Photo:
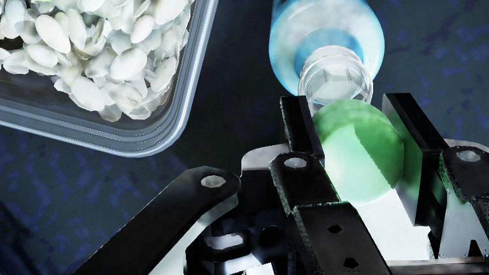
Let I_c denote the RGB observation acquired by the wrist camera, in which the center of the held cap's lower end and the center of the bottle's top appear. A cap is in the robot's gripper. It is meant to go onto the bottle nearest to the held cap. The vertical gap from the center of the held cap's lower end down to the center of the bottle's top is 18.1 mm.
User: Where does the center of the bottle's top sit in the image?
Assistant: (339, 110)

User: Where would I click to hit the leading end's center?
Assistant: (345, 140)

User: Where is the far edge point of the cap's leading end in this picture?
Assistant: (354, 178)

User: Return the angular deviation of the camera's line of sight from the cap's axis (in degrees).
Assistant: 23

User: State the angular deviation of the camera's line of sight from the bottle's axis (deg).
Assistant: 23

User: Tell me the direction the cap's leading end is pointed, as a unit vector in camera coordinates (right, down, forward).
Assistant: [-0.03, -0.33, 0.94]

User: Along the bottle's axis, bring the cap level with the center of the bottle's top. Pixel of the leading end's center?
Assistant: (340, 115)

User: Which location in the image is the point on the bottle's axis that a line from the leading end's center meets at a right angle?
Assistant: (344, 133)

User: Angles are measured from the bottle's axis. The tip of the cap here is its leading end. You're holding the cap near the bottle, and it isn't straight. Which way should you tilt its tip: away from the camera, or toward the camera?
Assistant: toward

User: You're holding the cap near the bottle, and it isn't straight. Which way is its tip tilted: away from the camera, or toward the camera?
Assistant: away

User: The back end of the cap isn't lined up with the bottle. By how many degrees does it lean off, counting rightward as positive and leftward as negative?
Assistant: +7°

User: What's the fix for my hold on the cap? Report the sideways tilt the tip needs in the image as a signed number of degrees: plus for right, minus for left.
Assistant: 7°

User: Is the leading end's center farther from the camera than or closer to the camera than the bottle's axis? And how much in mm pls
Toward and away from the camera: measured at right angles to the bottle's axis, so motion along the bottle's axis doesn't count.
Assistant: 2.0 mm farther

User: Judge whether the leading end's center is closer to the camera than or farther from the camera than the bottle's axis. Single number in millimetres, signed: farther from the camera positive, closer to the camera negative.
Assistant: 2.0
